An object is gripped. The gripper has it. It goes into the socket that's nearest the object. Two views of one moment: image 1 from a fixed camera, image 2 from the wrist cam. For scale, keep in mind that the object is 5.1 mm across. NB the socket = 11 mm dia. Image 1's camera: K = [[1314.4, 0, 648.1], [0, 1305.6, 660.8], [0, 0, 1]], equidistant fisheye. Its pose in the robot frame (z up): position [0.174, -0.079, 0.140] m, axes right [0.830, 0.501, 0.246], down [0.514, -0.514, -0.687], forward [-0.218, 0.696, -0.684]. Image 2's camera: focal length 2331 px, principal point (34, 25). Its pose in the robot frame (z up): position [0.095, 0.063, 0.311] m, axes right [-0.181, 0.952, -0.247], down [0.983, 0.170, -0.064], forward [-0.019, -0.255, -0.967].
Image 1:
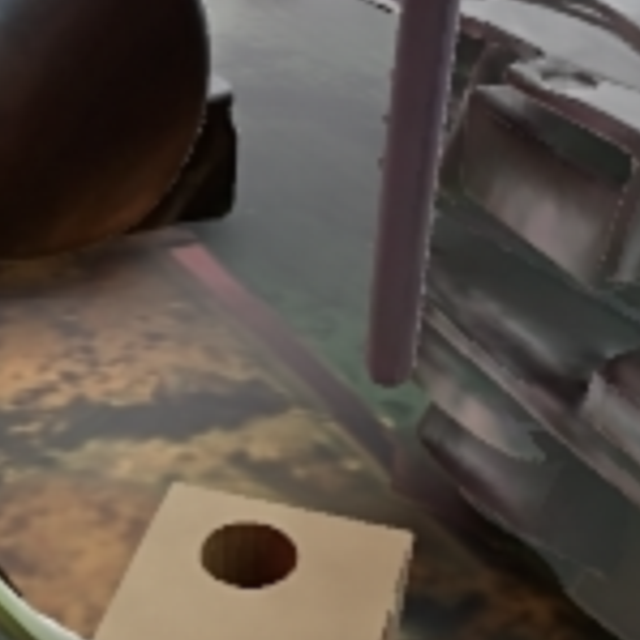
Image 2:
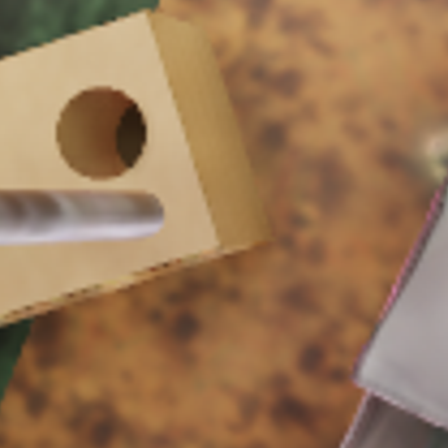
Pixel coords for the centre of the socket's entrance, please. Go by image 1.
(248, 554)

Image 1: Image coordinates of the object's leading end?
(388, 373)

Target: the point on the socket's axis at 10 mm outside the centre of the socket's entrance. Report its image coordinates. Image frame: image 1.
(253, 484)

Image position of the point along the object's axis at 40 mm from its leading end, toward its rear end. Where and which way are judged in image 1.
(429, 16)

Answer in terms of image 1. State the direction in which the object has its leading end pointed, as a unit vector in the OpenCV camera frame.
[-0.20, 0.63, 0.75]

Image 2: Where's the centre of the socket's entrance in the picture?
(101, 133)

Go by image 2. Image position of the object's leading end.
(145, 214)

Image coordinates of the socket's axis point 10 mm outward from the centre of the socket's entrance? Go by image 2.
(81, 131)

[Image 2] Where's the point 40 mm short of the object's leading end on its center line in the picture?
(16, 216)

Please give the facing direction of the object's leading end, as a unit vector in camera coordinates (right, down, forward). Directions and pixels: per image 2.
[0.34, 0.07, 0.94]

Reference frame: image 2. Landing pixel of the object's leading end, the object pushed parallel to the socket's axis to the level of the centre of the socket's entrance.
(184, 211)

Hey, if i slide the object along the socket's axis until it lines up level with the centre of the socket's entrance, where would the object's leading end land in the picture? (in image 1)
(364, 538)

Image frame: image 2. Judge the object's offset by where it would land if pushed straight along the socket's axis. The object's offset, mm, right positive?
10.0 mm

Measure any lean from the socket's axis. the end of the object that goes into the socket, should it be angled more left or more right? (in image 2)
left

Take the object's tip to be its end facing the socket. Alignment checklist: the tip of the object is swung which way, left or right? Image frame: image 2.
right

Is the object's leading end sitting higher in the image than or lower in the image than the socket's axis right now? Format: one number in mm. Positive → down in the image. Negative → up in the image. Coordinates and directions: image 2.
+9.2

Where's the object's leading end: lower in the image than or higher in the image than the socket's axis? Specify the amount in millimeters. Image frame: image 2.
lower, 9.2 mm
